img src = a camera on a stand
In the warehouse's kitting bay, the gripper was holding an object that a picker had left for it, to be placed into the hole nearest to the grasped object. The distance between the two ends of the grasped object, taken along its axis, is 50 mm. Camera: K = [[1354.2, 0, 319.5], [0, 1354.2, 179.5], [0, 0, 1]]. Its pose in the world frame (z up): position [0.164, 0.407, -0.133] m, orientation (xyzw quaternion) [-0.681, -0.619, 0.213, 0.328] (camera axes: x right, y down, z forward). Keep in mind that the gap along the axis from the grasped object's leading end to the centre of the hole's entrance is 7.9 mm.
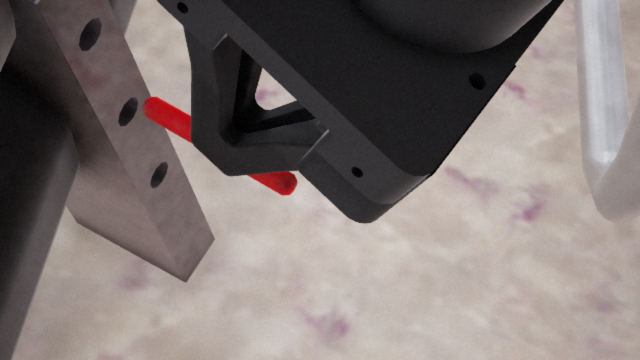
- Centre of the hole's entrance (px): (128, 111)
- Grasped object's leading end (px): (146, 103)
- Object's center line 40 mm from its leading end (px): (264, 171)
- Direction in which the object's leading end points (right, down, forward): [-0.82, -0.46, 0.35]
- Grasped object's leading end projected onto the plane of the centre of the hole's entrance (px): (122, 91)
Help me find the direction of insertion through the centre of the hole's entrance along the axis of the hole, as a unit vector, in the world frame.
[-0.63, -0.77, 0.00]
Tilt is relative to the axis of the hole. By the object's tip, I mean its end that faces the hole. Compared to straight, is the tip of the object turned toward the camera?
No
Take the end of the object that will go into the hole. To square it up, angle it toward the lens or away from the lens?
Toward the lens
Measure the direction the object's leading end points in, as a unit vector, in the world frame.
[-0.68, -0.73, -0.01]
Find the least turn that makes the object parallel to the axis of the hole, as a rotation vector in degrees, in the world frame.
[0, 0, 4]
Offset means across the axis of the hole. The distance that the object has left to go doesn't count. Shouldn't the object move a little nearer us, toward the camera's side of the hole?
No
